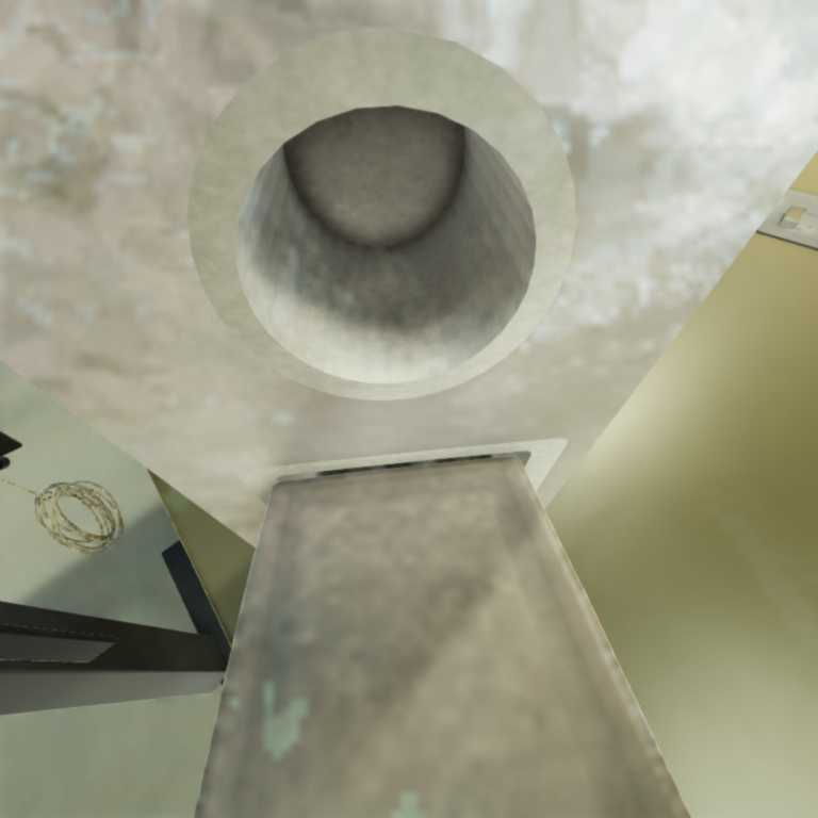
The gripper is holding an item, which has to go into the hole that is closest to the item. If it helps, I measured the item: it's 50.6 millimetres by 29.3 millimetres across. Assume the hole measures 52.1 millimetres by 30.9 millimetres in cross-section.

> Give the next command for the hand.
Tilt the item's tail end 13 deg to the far side, pivoting on its leading end. Shift the item 1.6 mm right and 1.2 mm to the far side. Then push it straight in.
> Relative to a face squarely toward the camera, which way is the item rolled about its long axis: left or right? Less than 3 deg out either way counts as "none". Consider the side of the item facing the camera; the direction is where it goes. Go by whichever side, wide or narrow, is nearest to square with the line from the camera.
none
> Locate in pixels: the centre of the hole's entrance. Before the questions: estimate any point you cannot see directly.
(407, 493)
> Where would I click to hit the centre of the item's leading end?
(402, 506)
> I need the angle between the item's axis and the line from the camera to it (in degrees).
56 deg
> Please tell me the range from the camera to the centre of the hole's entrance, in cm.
8.5 cm
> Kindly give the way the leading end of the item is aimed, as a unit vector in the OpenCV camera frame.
[-0.11, -0.64, 0.76]
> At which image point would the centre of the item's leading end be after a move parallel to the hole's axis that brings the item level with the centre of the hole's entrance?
(400, 492)
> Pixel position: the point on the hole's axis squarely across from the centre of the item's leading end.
(409, 507)
